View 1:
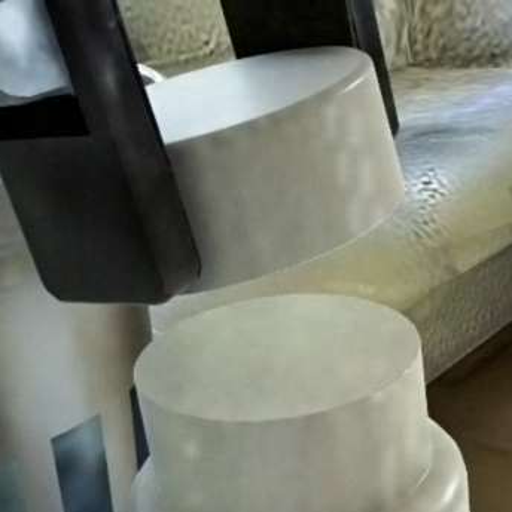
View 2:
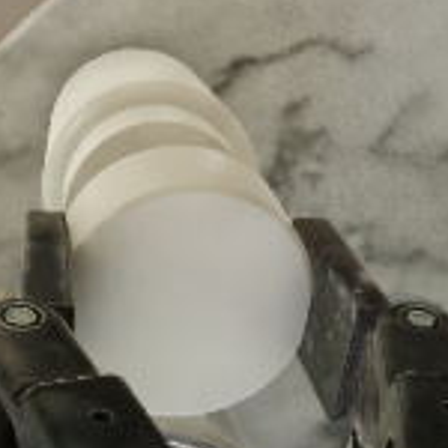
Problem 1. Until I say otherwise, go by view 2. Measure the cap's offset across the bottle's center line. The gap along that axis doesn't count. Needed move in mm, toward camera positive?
2.6 mm

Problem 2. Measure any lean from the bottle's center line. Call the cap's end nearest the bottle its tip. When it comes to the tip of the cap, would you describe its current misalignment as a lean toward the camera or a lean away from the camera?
Toward

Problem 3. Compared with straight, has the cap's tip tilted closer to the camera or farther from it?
Closer to the camera.

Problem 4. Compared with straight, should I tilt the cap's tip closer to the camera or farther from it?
Farther from the camera.
